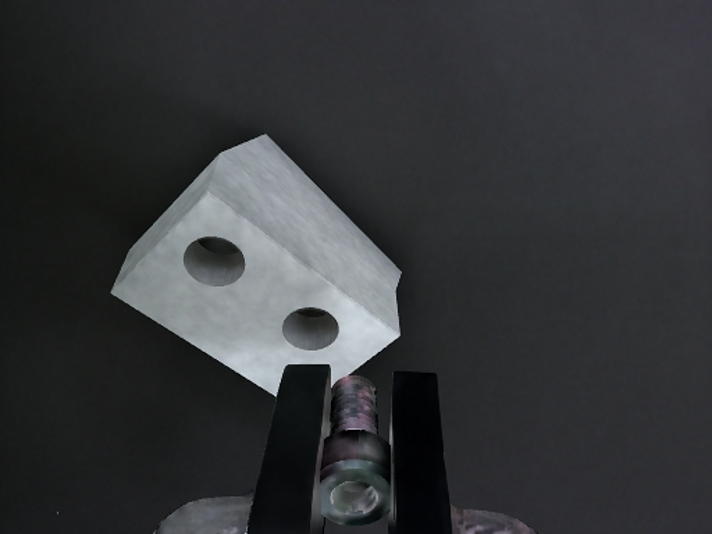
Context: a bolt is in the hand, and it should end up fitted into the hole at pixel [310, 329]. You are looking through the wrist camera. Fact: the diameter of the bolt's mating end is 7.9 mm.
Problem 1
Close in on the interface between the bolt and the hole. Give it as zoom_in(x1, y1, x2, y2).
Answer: zoom_in(130, 154, 510, 534)
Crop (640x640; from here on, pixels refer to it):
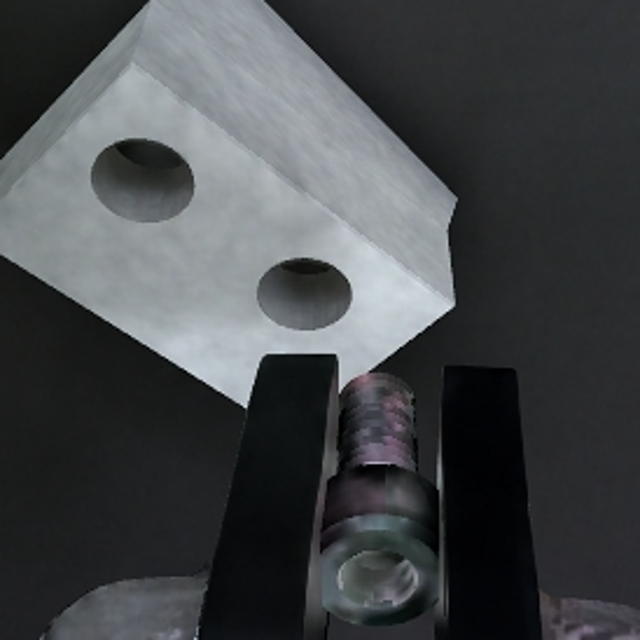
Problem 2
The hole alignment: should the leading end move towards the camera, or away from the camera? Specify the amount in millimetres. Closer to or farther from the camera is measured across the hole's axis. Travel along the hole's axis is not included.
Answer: Away, 4 mm
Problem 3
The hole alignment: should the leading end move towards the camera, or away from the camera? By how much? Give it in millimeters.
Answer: Away, 4 mm
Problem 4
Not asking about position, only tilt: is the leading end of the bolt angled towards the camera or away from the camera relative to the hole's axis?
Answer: Away
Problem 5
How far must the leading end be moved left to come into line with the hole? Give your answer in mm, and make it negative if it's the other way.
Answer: 8
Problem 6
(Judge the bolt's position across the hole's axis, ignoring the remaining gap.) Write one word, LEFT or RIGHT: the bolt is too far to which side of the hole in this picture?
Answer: RIGHT
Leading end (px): (376, 403)
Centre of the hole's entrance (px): (304, 295)
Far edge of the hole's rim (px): (304, 330)
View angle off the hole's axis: 41°
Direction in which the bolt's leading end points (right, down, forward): [-0.01, -0.46, 0.89]
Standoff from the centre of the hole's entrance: 22 mm
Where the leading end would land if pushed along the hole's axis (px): (373, 267)
